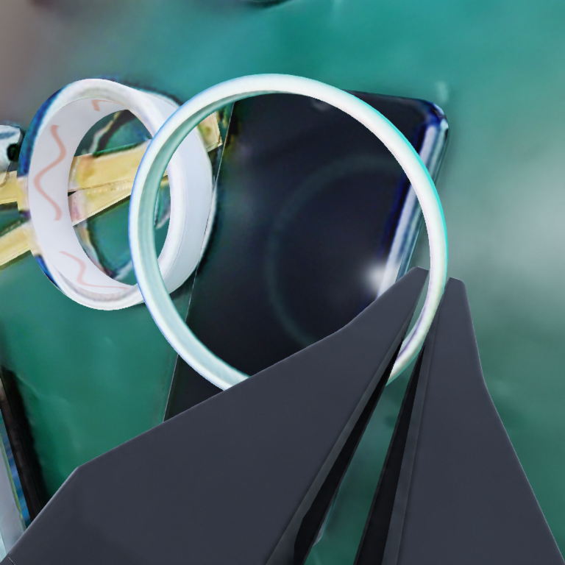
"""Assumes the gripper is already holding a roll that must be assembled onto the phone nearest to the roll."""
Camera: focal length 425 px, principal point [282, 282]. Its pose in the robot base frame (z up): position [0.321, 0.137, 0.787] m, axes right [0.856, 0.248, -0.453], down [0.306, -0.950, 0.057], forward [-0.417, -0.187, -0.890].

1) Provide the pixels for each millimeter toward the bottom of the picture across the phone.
2.9

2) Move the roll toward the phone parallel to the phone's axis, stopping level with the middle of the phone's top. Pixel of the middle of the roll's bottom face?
[324, 255]

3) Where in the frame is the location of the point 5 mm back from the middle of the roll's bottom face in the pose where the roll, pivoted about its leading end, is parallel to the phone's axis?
[266, 255]

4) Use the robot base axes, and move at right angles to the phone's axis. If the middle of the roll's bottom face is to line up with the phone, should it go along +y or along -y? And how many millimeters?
26.0 mm -y

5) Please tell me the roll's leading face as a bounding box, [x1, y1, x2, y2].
[146, 78, 447, 397]

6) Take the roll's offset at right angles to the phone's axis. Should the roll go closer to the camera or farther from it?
Farther

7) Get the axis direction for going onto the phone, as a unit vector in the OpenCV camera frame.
[0.45, -0.06, 0.89]

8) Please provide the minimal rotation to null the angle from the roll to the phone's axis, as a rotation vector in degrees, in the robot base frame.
[-12, -7, 0]

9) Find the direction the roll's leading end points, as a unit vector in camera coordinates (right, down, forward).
[0.38, -0.29, 0.88]

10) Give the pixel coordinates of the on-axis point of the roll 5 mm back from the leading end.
[267, 259]

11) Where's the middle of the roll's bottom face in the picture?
[275, 255]

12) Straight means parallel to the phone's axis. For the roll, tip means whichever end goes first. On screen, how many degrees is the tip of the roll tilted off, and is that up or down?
14°, up

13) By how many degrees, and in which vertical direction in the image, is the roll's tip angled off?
14° up

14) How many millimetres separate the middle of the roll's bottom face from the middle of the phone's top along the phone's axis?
33.8 mm

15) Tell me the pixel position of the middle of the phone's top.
[273, 316]

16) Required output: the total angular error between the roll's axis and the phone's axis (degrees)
14
